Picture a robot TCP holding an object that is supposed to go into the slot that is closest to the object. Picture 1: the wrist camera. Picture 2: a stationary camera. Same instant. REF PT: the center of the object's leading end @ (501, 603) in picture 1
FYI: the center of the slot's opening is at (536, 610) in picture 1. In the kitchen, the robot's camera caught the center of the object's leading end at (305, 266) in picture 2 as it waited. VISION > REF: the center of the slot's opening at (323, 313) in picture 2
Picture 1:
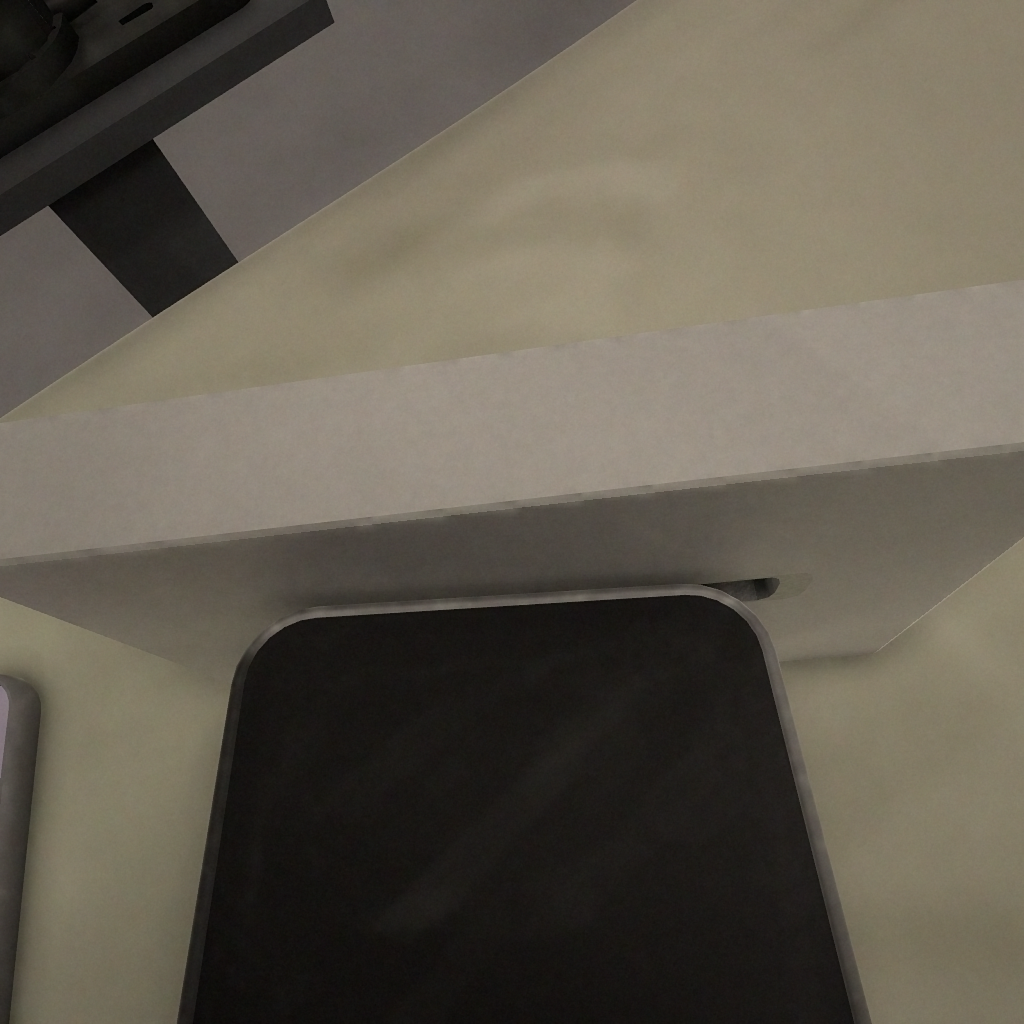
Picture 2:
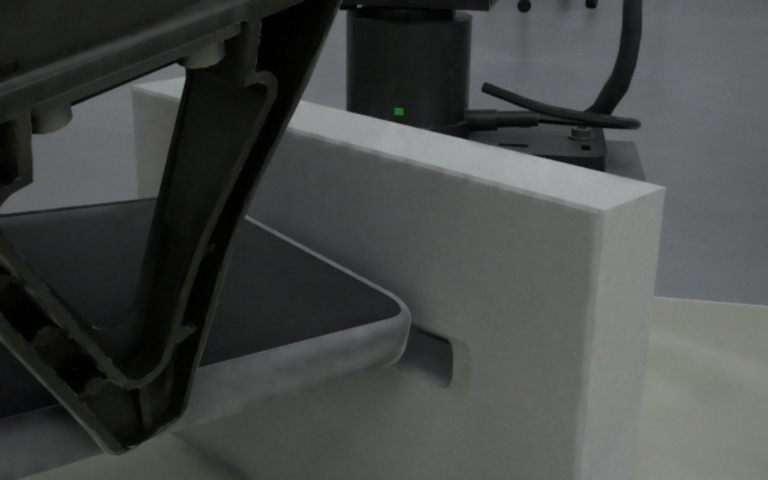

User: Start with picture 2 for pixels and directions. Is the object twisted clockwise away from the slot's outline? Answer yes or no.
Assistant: Yes

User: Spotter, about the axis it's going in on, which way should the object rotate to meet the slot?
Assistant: Counterclockwise

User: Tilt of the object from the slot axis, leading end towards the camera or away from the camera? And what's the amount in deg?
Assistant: Away, 4°

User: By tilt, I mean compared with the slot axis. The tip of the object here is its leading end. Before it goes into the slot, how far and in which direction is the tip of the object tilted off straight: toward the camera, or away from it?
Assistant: 4° away from the camera

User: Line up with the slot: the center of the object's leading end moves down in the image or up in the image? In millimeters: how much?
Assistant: Down, 11.2 mm

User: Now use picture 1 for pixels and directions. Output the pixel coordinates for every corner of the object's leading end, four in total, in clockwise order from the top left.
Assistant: (279, 602), (719, 575), (705, 604), (300, 630)

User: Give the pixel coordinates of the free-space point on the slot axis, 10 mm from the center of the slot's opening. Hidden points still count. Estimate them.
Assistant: (540, 672)

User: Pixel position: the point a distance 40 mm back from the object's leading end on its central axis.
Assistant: (514, 906)

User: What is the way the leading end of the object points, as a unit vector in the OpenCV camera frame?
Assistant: [-0.05, -0.85, 0.53]

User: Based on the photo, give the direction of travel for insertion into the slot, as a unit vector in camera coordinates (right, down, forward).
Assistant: [-0.05, -0.91, 0.42]

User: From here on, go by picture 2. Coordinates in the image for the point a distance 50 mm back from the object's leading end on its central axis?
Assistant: (116, 302)

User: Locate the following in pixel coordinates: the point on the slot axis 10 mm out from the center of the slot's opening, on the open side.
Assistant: (290, 325)

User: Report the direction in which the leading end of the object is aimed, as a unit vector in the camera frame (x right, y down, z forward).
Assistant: [0.67, -0.12, 0.74]

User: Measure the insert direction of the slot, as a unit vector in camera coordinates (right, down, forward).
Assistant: [0.69, -0.23, 0.69]

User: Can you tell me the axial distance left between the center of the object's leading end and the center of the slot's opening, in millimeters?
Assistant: 1.6 mm

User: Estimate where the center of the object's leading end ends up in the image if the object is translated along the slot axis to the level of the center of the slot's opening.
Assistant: (310, 265)

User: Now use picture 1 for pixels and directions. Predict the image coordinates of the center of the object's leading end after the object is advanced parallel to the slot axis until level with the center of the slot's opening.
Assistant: (500, 593)

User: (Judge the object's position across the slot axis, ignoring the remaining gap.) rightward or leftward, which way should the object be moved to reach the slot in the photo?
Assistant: rightward

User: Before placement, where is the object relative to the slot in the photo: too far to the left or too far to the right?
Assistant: It's too far to the left.
